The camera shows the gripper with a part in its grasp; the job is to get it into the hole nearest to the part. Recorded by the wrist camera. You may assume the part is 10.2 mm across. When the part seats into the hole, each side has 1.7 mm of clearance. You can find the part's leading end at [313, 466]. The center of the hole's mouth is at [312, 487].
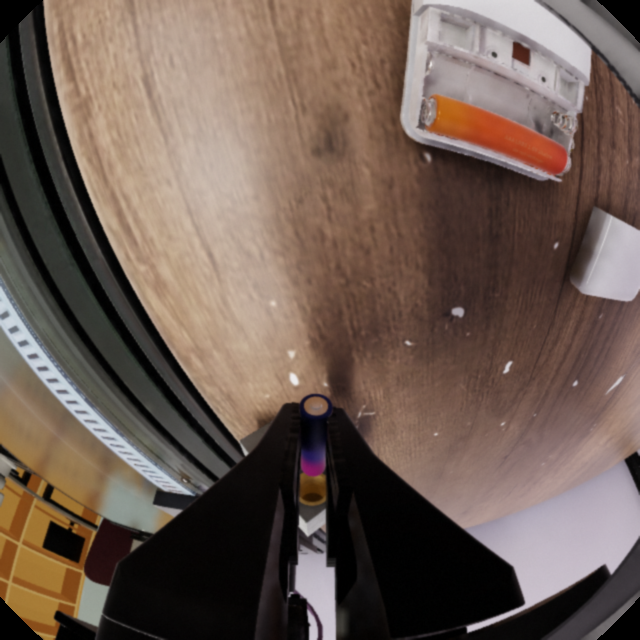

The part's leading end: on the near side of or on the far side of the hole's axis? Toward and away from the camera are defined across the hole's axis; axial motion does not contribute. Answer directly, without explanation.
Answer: far side
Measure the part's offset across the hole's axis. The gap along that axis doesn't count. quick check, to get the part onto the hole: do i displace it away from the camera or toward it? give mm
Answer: toward the camera, 6.3 mm
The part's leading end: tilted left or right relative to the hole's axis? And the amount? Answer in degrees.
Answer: left, 1 degree
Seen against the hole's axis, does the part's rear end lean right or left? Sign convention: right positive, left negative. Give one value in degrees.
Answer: 1
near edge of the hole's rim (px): [312, 502]
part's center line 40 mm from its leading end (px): [315, 412]
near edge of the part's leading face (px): [313, 477]
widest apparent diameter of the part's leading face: 25 px
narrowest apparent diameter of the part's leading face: 21 px
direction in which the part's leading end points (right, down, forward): [-0.04, 0.81, 0.59]
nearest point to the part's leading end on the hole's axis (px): [312, 480]
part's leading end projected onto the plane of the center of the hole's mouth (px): [313, 474]
